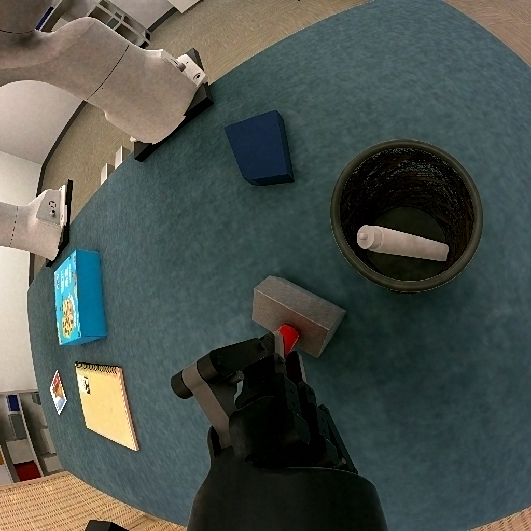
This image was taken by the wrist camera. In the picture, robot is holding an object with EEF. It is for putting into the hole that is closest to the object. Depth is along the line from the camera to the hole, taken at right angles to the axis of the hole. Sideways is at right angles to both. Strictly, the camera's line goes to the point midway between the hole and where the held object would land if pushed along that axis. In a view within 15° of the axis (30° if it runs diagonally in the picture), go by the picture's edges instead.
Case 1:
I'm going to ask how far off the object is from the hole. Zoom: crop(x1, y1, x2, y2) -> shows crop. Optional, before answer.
crop(250, 290, 350, 390)
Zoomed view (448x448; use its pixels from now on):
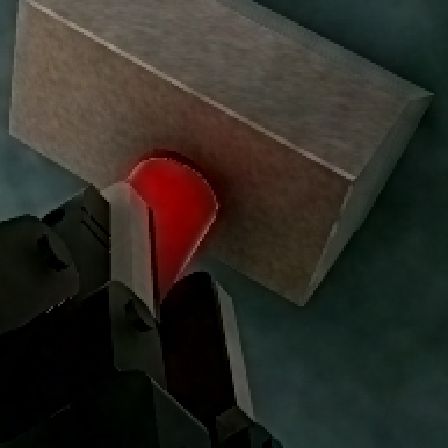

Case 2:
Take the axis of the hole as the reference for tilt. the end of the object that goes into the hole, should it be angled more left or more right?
right

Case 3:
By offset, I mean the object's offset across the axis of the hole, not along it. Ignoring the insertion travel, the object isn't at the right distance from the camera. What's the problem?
It's too close to the camera.

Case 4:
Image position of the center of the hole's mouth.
(177, 187)

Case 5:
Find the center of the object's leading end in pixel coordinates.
(176, 190)

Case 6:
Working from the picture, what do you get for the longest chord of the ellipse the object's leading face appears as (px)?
93 px

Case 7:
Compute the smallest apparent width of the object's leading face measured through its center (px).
56 px

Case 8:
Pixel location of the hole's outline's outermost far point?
(159, 208)

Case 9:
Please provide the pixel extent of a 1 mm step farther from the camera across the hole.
3.1

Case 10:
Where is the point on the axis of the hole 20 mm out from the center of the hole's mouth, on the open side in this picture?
(118, 254)

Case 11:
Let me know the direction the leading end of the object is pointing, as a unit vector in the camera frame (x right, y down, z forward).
[0.49, -0.50, 0.71]

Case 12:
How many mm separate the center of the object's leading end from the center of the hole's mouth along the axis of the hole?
2.0 mm

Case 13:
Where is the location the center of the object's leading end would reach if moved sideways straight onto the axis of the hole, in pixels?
(172, 193)

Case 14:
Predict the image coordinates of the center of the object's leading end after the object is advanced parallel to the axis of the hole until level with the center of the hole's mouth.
(182, 183)
